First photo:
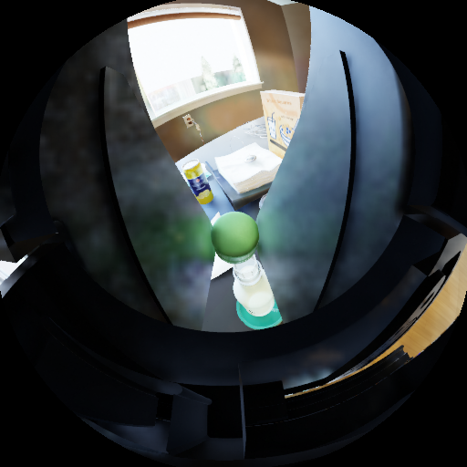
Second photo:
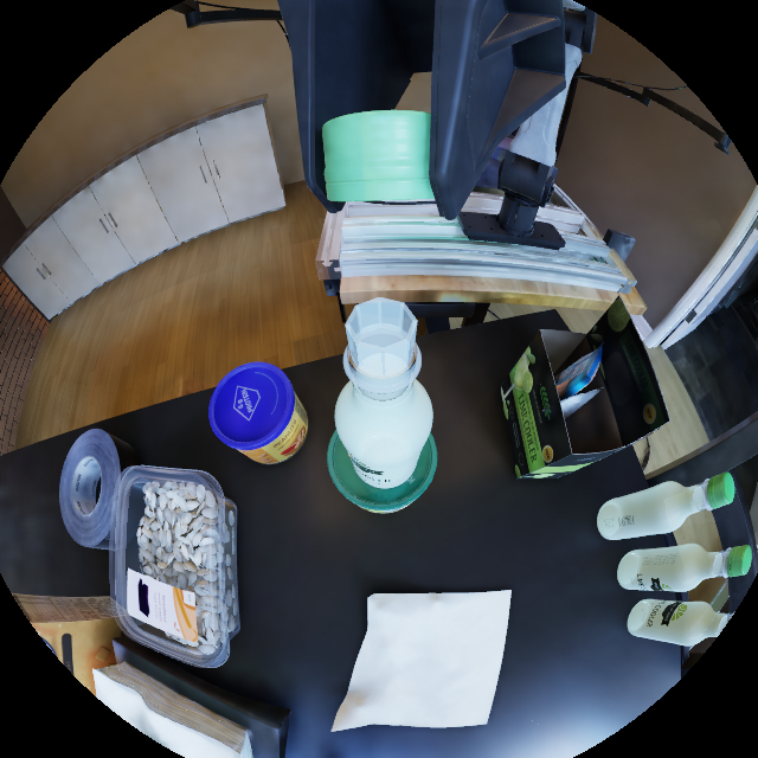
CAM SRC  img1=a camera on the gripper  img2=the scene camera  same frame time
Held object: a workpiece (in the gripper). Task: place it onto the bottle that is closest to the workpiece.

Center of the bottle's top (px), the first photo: (244, 261)
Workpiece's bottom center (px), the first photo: (235, 242)
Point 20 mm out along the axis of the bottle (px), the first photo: (239, 249)
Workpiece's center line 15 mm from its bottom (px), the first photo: (235, 233)
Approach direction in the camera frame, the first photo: [0.22, 0.58, 0.78]
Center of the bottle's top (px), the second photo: (381, 322)
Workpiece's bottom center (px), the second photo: (388, 194)
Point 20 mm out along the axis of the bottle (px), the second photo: (379, 267)
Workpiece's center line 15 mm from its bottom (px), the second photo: (385, 126)
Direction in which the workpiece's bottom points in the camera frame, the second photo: [0.05, 0.75, 0.66]
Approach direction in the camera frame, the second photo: [0.02, 0.49, 0.87]
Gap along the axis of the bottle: 37 mm
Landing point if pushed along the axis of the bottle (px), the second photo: (389, 309)
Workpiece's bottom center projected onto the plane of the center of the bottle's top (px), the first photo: (245, 268)
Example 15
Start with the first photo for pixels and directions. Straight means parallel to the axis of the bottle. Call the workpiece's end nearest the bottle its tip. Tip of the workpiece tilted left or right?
Left
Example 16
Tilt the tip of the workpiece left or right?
Right
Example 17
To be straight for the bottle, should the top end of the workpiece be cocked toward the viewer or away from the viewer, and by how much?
Away from the viewer, 18°
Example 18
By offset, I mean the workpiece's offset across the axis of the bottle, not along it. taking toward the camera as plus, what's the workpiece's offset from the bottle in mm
+6 mm
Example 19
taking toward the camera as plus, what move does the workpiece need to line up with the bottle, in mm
-6 mm
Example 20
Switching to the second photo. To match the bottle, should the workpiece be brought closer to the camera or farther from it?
Closer
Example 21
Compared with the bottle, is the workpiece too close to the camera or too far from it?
Too far
